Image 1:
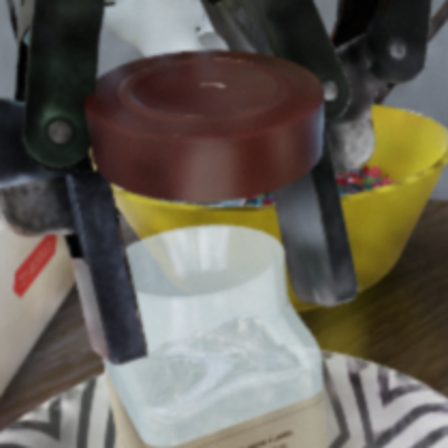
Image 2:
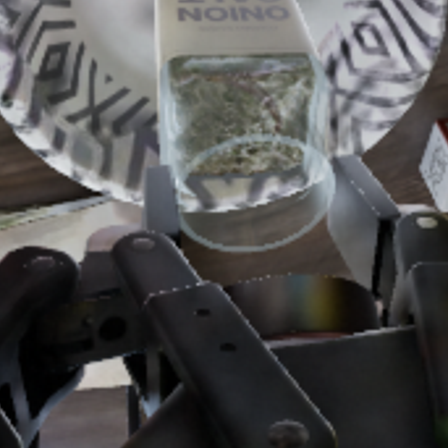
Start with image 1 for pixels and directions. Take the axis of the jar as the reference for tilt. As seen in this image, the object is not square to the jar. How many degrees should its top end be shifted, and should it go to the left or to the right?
3 degrees, to the left
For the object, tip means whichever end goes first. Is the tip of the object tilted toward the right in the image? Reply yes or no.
no
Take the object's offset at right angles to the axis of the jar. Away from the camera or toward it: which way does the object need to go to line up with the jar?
away
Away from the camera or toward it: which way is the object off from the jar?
toward
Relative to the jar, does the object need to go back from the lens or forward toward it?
Back from the lens, 9.6 mm.
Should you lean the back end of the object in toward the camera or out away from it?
away
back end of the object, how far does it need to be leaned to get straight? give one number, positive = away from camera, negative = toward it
+9°
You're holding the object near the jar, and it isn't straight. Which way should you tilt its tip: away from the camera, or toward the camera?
toward
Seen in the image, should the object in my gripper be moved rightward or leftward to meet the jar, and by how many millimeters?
Leftward, 5.1 mm
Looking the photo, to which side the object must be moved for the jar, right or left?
Left
